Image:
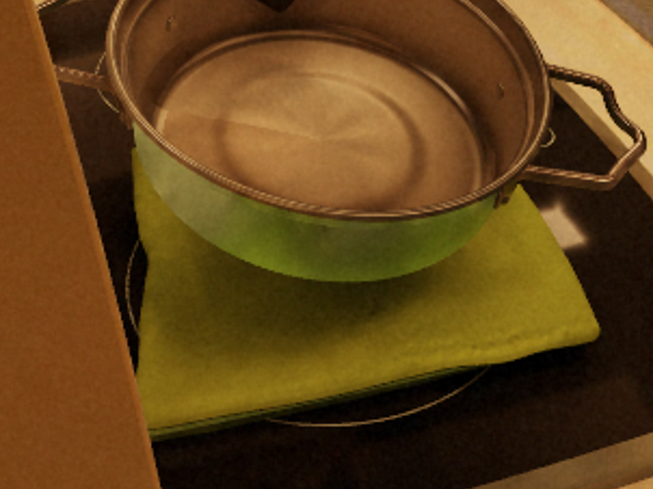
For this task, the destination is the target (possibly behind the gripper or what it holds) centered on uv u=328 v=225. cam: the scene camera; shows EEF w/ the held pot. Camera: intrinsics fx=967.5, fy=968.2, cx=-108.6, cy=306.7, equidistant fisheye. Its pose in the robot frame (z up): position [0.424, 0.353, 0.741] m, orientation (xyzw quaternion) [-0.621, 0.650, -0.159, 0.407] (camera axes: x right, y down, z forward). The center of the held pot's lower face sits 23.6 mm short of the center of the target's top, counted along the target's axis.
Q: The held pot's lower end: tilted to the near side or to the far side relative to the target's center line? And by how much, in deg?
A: far side, 9 degrees
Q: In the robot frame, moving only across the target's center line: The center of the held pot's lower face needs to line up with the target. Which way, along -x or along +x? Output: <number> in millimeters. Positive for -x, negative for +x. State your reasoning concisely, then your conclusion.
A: Move right ≈ 0.7 mm, along [-0.20, -0.98, 0.00]
Move to the far side ≈ -1.4 mm, along [0.98, -0.20, 0.00]
x: 0.7 × -0.2 + -1.4 × 0.98 = -1.5 mm
Answer: 1.5
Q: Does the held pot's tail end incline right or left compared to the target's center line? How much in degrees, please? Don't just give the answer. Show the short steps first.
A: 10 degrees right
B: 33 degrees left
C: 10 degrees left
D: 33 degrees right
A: Lower end at [319, 143]
20 mm back along its center line: [328, 78]
If it were straight, that would be at [312, 70]
The difference has a component of 15.1 px right
At about 4.4 px/mm, that's 15.1 / 4.4 = 3.4 mm
Its tail end leans asin(3.4 / 20) = 10° that way, so its lower end points left
Answer: A
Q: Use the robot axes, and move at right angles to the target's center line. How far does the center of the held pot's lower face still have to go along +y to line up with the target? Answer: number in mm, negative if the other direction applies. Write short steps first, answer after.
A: Move right ≈ 0.7 mm, along [-0.20, -0.98, 0.00]
Move to the far side ≈ -1.4 mm, along [0.98, -0.20, 0.00]
y: 0.7 × -0.98 + -1.4 × -0.2 = -0.4 mm
Answer: -0.4
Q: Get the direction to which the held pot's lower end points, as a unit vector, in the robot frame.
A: [0.18, 0.14, -0.97]
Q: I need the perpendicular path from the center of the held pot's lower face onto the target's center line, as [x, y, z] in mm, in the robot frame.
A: [-1.5, -0.4, 0.0]
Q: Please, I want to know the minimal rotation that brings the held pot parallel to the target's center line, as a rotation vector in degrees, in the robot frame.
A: [-8, 10, 0]
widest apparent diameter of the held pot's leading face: 348 px
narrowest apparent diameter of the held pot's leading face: 244 px
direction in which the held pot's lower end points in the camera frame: [0.21, 0.60, 0.77]
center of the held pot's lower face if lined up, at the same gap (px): [323, 147]
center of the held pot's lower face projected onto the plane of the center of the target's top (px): [325, 221]
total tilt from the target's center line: 13 degrees
